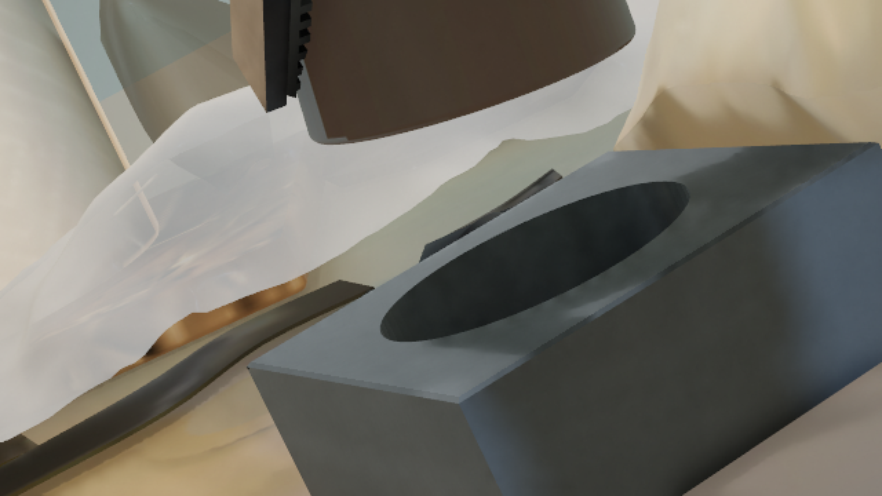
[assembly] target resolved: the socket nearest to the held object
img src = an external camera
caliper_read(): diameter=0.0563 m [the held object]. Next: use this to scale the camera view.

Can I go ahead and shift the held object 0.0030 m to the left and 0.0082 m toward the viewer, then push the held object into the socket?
Not yet. That move goes the wrong way. Swing the held object's top 6.4° to the left, pivoting on its lower end. Move the held object 0.0030 m to the left and 0.0082 m away from the viewer. Then guide it straight in.
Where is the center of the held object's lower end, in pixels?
[474, 89]
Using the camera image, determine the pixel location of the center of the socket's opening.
[533, 259]
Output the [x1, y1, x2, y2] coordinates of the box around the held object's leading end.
[314, 32, 638, 149]
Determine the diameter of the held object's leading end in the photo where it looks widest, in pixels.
342
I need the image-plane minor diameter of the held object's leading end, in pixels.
46
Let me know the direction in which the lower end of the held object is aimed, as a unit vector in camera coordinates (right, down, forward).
[0.32, 0.93, 0.19]
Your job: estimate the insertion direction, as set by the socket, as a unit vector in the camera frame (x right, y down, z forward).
[0.42, 0.88, 0.22]
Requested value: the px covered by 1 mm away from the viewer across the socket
1.4
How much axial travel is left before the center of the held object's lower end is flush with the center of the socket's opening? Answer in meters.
0.0323 m
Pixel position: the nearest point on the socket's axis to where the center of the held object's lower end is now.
[454, 89]
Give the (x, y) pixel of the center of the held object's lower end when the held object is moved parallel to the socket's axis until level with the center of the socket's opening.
[554, 262]
